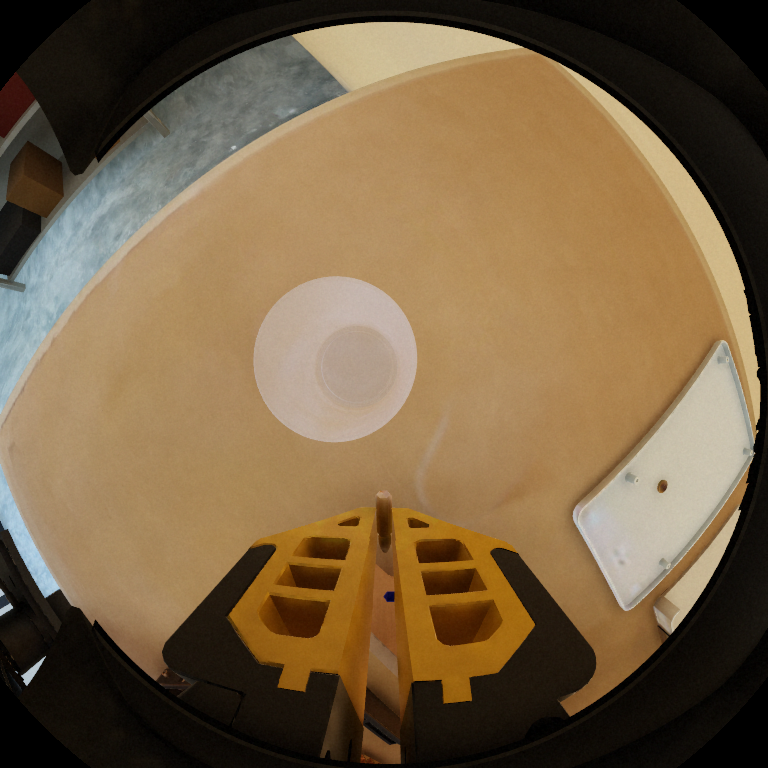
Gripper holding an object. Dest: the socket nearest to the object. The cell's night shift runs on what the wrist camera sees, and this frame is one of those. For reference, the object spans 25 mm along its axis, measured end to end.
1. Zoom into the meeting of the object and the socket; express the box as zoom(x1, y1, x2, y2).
zoom(290, 470, 480, 660)
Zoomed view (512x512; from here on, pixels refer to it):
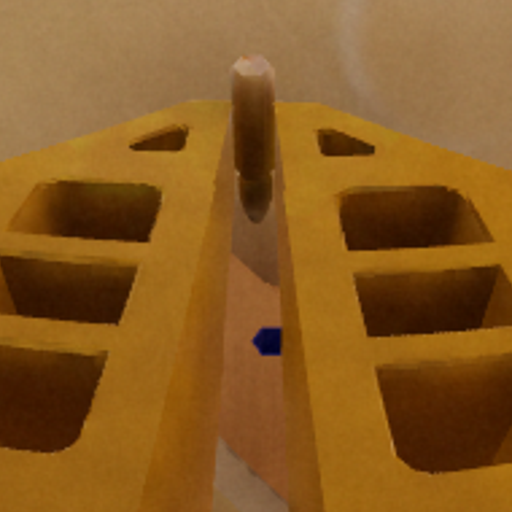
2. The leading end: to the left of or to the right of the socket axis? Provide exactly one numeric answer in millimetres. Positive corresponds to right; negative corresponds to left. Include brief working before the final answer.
Leading end at (256, 218), socket at (271, 341)
Gap along the axis ≈ 34.2 mm
Pushed straight in, it lands at (256, 358)
Its miss has a component of 15.3 px left
Scale that way ≈ 6.95 px/mm
Offset = 15.3 / 6.95 = 2.2 mm
Answer: -2.2
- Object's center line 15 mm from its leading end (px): (253, 134)
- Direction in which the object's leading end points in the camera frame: [0.02, 0.92, 0.40]
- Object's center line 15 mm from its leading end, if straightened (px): (256, 132)
